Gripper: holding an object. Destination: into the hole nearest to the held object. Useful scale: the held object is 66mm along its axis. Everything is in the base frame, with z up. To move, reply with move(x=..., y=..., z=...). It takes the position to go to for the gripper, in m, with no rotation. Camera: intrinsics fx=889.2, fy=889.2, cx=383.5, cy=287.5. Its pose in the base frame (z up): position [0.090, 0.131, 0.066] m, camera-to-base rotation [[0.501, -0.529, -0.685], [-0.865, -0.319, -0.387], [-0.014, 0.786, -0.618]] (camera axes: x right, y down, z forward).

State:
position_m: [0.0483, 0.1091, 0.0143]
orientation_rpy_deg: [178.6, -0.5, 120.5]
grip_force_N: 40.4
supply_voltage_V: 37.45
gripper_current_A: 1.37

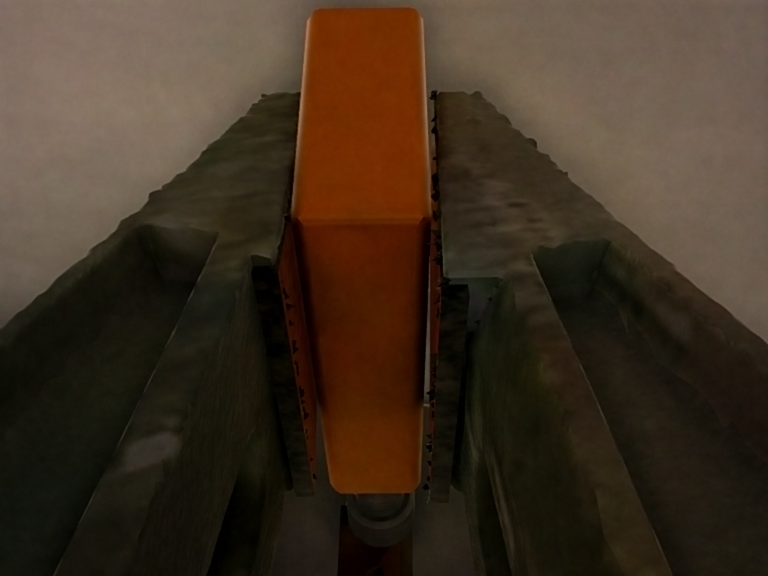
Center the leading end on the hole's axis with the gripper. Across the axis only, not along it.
move(x=0.0485, y=0.1086, z=0.0160)
